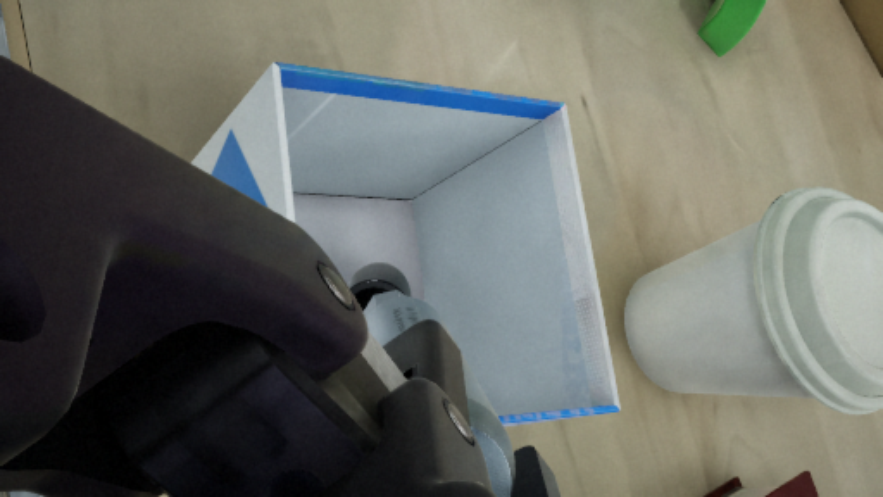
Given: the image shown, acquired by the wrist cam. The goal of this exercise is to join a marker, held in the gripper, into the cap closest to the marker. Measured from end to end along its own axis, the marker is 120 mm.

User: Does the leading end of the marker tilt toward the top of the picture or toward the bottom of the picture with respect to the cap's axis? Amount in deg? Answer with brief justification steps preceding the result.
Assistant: Leading end at (391, 319)
10 mm back along its center line: (393, 326)
If it were straight, that would be at (390, 328)
The difference has a component of 1.9 px toward the top of the picture
At about 3.77 px/mm, that's 1.9 / 3.77 = 0.5 mm
Its rear end leans asin(0.5 / 10) = 3° that way, so its leading end points toward the bottom of the picture
So: 3 degrees down
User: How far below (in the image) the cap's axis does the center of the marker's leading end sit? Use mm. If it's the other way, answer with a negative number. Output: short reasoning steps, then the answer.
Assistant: Leading end at (391, 319), cap at (374, 316)
Gap along the axis ≈ 20.2 mm
Pushed straight in, it lands at (393, 303)
Its miss has a component of 13.6 px toward the top of the picture
Scale that way ≈ 3.33 px/mm
Offset = 13.6 / 3.33 = 4.1 mm
So: -4.1
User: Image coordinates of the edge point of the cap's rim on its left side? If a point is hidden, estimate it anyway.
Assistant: (343, 317)
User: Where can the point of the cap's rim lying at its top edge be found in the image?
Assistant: (374, 286)
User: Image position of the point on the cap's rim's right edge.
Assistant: (405, 316)
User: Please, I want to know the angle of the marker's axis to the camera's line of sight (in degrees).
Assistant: 11
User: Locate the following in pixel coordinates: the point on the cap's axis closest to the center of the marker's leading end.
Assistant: (370, 334)
